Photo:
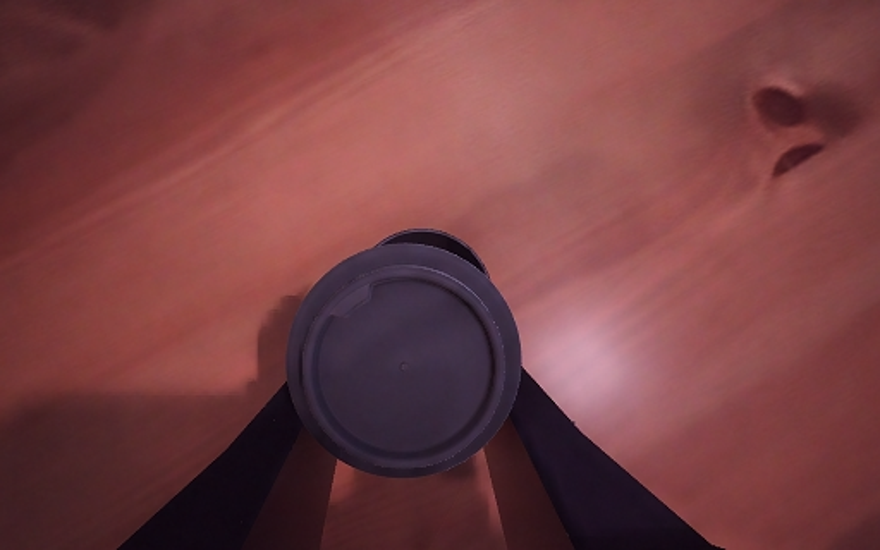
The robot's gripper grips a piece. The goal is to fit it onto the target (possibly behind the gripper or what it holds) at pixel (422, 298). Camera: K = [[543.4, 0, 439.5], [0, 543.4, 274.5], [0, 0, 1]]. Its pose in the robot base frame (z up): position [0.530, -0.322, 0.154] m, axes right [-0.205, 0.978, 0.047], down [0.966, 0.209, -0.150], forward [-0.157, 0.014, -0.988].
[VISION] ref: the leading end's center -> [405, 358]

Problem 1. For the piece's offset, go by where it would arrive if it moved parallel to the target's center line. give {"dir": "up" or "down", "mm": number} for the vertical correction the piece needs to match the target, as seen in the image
{"dir": "up", "mm": 13}
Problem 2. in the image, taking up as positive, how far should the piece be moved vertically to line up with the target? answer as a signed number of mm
+13 mm
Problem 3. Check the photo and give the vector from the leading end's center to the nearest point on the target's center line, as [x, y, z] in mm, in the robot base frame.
[-13.1, 0.4, 0.0]
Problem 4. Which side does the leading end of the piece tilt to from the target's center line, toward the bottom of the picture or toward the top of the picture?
Up
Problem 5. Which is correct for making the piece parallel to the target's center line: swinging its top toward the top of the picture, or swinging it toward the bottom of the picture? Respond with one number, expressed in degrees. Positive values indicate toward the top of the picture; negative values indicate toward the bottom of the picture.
11
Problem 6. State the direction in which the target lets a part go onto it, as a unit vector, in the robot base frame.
[0.00, 0.00, -1.00]
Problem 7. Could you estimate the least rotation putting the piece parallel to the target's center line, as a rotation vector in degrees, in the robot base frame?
[2, -11, 0]
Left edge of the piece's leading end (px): [288, 358]
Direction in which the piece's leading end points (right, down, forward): [-0.05, -0.04, 1.00]
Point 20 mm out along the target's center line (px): [424, 286]
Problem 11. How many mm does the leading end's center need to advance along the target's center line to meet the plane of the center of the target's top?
Can't tell exactly from nearly end-on: probably 21 to 33 mm. A look from the side would help.
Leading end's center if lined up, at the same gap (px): [425, 278]
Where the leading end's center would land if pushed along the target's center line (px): [407, 358]
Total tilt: 11 deg
